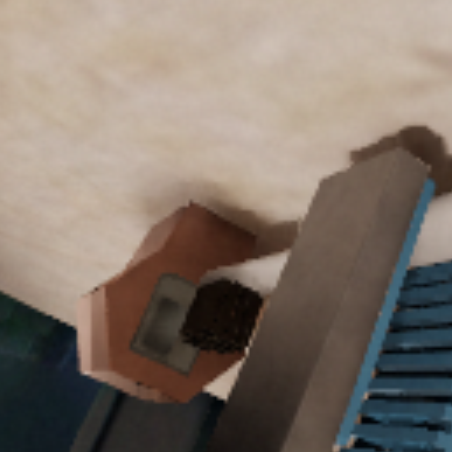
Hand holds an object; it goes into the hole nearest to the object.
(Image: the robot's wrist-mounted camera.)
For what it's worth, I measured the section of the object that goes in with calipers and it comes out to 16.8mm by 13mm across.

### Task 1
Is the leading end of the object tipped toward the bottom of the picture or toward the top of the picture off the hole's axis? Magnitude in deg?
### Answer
1° down
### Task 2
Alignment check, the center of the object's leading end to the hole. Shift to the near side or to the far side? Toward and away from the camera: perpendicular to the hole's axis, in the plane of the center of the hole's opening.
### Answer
Near side
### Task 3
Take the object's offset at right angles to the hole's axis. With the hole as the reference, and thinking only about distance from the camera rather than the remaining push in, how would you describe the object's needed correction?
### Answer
Closer to the camera
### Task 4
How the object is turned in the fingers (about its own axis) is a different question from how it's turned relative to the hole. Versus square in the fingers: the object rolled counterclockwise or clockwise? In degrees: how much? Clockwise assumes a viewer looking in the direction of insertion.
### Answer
0°
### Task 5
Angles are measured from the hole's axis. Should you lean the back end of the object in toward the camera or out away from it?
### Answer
toward
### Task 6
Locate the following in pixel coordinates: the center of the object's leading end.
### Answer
[204, 316]
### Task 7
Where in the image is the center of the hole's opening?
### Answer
[177, 322]
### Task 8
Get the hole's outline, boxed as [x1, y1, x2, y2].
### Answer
[130, 273, 220, 372]
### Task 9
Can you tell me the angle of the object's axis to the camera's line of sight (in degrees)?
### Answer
24
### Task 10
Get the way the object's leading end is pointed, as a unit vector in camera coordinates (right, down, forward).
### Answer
[-0.51, 0.16, 0.84]
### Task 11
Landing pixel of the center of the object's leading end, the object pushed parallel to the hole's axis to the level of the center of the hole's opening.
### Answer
[182, 321]
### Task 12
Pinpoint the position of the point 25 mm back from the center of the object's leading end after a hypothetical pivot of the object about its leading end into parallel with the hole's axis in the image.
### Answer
[238, 309]
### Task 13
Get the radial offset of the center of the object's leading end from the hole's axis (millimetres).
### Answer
1.5
